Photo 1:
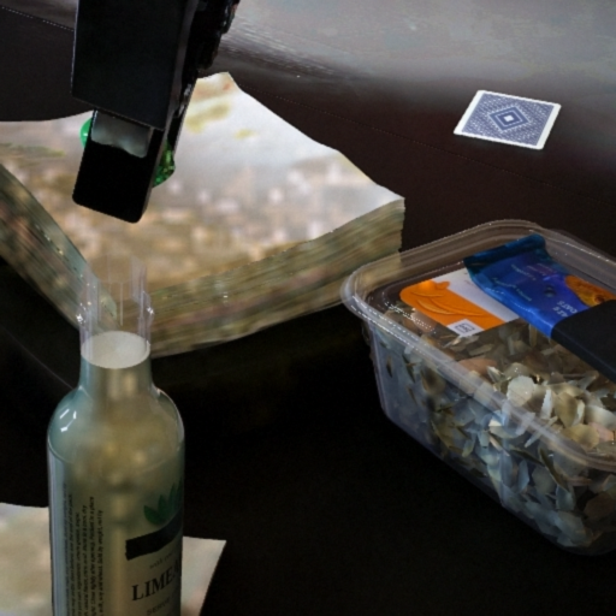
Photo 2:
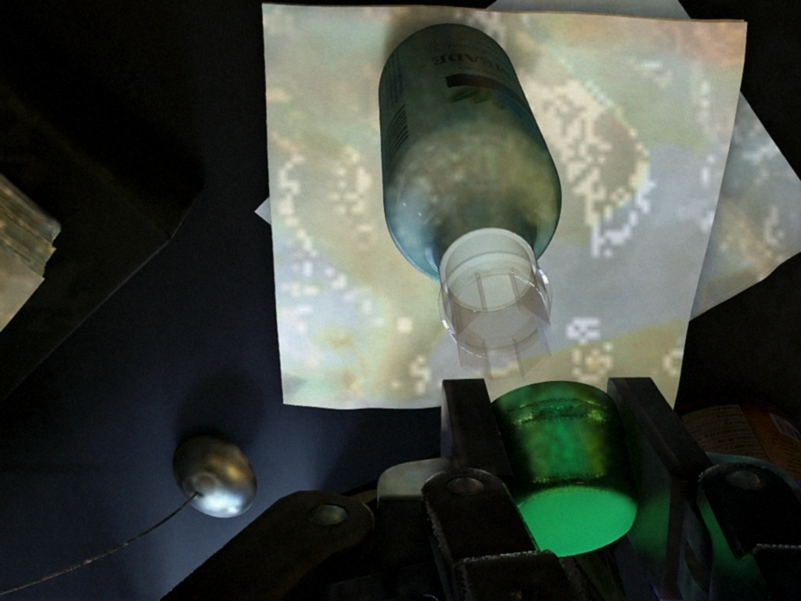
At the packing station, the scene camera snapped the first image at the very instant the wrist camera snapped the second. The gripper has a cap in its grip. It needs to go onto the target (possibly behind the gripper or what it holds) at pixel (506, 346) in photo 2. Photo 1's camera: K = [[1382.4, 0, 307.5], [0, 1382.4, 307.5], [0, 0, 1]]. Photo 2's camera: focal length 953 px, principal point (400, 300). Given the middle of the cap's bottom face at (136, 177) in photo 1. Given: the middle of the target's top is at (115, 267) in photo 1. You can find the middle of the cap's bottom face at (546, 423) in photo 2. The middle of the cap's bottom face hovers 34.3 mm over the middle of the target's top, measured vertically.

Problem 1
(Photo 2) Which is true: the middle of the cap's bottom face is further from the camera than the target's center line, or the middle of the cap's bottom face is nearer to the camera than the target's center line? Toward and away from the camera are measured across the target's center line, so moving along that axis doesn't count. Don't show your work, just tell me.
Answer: Nearer
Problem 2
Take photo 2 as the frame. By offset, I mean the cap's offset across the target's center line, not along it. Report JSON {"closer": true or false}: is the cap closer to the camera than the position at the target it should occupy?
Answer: {"closer": true}
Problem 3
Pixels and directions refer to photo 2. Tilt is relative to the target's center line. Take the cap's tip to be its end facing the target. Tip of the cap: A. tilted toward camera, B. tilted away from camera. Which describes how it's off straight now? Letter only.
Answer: A
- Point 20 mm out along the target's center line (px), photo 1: (114, 212)
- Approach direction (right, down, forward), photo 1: [-0.06, 0.85, 0.52]
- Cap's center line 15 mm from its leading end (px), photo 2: (560, 498)
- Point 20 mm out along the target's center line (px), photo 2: (519, 406)
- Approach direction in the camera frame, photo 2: [-0.03, -0.53, 0.85]
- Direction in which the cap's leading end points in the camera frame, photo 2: [-0.06, -0.74, 0.67]
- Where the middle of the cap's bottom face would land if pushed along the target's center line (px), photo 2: (518, 316)
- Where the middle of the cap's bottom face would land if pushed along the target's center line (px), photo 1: (136, 274)
